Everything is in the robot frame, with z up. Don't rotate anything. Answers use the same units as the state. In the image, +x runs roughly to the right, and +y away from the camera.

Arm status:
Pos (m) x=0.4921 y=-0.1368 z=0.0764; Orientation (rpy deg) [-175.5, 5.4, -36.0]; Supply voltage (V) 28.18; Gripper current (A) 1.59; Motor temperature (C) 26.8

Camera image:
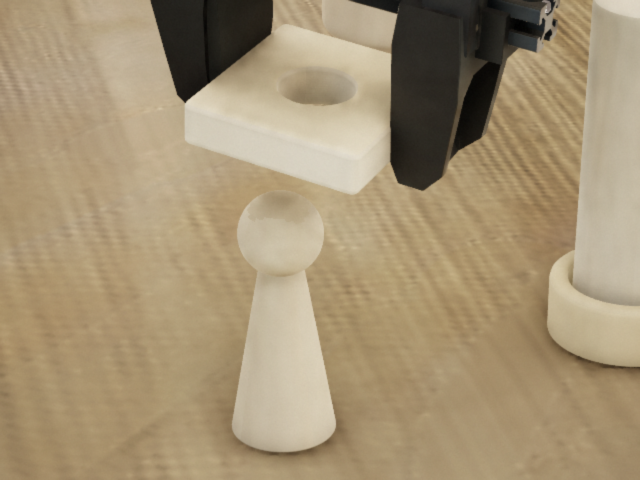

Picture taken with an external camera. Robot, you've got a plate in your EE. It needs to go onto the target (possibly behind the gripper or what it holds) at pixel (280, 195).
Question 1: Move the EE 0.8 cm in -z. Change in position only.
x=0.0000 y=0.0000 z=-0.0080
